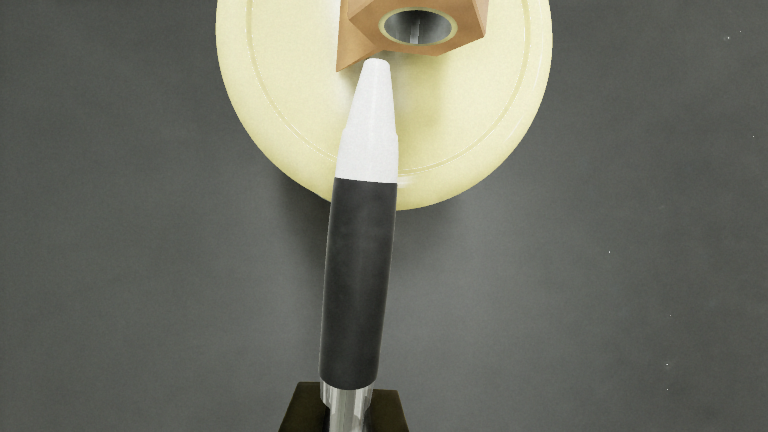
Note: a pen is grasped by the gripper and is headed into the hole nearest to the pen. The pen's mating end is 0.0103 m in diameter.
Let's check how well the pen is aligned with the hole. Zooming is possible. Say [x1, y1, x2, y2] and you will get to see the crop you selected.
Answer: [210, 0, 610, 400]
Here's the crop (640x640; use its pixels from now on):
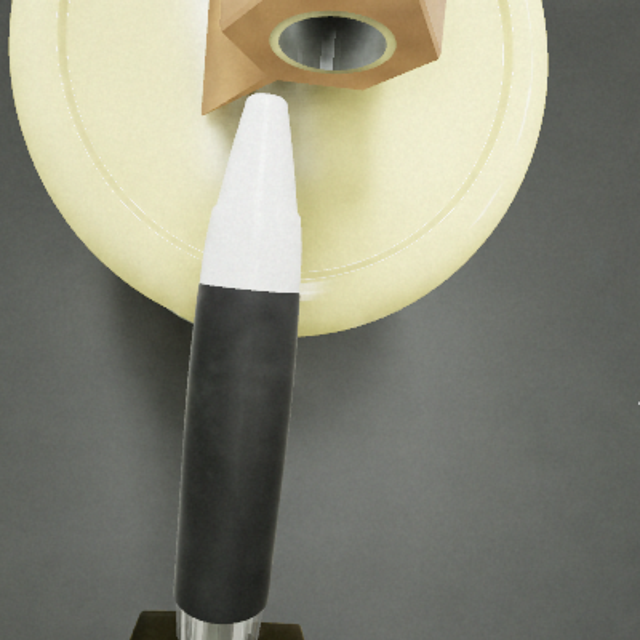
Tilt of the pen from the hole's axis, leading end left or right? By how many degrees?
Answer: Right, 1°
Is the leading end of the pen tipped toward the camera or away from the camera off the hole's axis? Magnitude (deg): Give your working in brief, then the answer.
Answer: If it were straight, the pen would be seen about 69° from end-on
It's seen about 74° from end-on
Its rear end leans 74 - 69 = 5° away from the camera, so its leading end points toward the camera
Answer: Toward, 5°
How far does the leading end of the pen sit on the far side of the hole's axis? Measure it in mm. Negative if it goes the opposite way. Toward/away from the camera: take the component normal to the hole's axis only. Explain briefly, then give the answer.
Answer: Leading end at [267, 99], hole at [332, 45]
Gap along the axis ≈ 6.9 mm
Pushed straight in, it lands at [272, 27]
Its miss has a component of 13.5 px toward the camera
Scale that way ≈ 5.05 px/mm
Offset = 13.5 / 5.05 = 2.7 mm
Answer: -2.7
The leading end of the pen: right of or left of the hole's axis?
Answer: Left
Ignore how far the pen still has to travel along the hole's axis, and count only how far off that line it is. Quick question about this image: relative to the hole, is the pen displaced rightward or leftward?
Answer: It's displaced leftward.
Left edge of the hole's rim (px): [278, 41]
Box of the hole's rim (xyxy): [278, 16, 386, 70]
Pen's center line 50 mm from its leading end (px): [224, 568]
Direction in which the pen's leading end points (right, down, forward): [0.10, -0.99, -0.14]
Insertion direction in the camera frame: [0.08, -0.99, -0.07]
